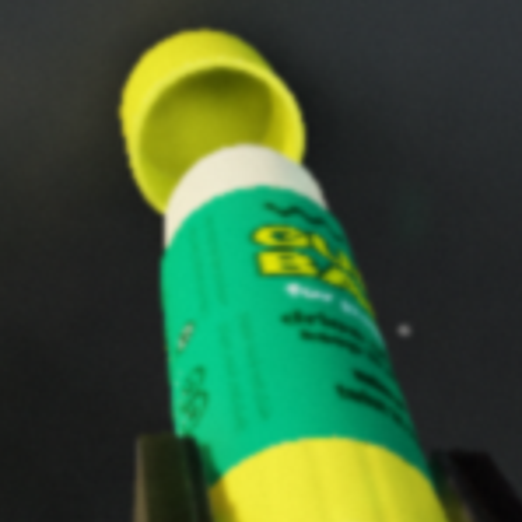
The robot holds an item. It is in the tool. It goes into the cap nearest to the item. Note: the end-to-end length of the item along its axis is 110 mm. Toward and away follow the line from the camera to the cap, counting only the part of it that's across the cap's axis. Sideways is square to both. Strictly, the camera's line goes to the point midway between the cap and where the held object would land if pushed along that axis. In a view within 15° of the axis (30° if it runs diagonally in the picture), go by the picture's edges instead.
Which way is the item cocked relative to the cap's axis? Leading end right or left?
Right
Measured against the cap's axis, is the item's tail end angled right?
No
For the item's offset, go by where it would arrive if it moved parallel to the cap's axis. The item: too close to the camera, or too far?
Too far
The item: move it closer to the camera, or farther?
Closer
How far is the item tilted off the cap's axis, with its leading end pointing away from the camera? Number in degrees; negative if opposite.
-5
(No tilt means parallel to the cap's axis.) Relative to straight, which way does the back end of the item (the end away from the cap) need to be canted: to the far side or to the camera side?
Camera side
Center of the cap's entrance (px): [216, 146]
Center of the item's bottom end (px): [242, 212]
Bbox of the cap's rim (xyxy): [138, 66, 295, 222]
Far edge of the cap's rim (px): [248, 214]
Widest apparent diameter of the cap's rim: 160 px
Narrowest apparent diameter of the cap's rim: 150 px
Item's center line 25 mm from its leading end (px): [256, 278]
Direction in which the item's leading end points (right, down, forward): [0.01, -0.53, 0.85]
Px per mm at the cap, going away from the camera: 5.5
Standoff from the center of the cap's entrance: 12 mm
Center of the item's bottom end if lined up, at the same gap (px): [225, 164]
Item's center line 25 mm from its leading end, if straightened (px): [264, 260]
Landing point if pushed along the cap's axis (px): [233, 193]
